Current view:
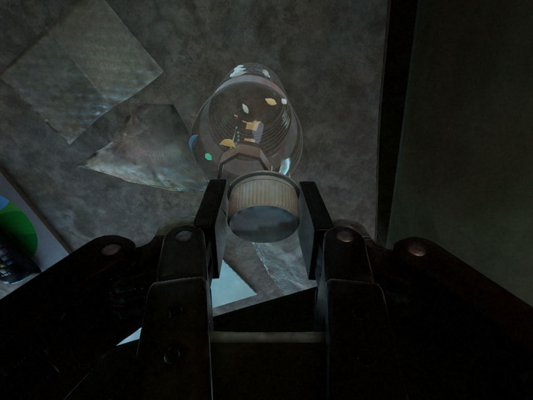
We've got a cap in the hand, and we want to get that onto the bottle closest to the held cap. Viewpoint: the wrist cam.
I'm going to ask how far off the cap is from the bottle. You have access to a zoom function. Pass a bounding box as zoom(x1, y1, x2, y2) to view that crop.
zoom(180, 130, 360, 310)
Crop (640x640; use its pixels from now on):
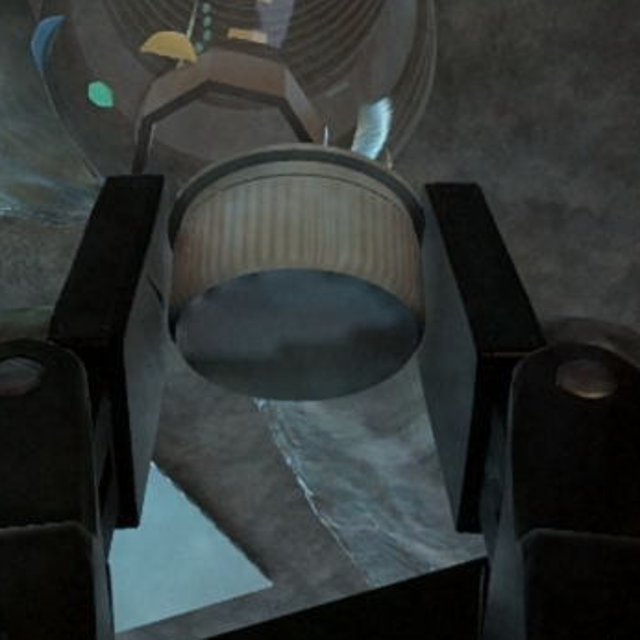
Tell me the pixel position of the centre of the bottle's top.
[226, 173]
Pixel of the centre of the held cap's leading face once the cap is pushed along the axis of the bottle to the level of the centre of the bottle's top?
[296, 200]
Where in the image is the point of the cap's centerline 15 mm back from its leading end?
[296, 336]
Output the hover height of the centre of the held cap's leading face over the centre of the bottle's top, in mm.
7.9 mm
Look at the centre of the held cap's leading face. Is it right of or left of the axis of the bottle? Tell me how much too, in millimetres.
Right, 8.9 mm
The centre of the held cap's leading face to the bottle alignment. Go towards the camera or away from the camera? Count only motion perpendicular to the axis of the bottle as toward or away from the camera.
Towards
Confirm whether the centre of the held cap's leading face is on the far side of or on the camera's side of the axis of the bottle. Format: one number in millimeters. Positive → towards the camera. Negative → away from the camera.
-3.4
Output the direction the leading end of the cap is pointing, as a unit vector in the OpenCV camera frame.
[0.00, -0.79, 0.62]
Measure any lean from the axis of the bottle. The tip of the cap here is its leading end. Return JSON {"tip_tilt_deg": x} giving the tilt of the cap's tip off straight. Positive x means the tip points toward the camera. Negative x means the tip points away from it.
{"tip_tilt_deg": 22}
